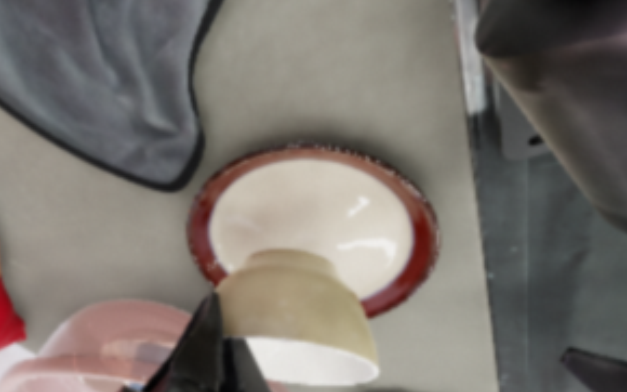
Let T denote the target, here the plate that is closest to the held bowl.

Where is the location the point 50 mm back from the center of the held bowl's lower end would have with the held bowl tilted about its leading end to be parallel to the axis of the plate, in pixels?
(280, 332)
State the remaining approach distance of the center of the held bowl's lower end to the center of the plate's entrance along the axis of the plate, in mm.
Unclear from this far: roughly 23 to 54 mm. A closer look would settle it.
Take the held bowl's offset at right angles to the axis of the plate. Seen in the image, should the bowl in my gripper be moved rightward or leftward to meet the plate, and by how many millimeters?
Rightward, 10.1 mm
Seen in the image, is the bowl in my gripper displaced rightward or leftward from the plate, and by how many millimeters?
Leftward, 10.1 mm
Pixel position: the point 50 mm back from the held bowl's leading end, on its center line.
(282, 341)
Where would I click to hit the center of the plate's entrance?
(304, 258)
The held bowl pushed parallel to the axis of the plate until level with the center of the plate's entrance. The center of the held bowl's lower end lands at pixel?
(294, 237)
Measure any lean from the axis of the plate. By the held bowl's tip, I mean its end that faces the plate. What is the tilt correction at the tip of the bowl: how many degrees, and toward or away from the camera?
15° away from the camera
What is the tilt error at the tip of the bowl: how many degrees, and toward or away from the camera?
15° toward the camera
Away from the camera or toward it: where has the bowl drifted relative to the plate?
Toward it
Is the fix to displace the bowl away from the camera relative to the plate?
Yes
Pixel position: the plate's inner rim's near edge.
(319, 150)
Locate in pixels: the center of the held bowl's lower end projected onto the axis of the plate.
(300, 294)
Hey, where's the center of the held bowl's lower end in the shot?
(289, 273)
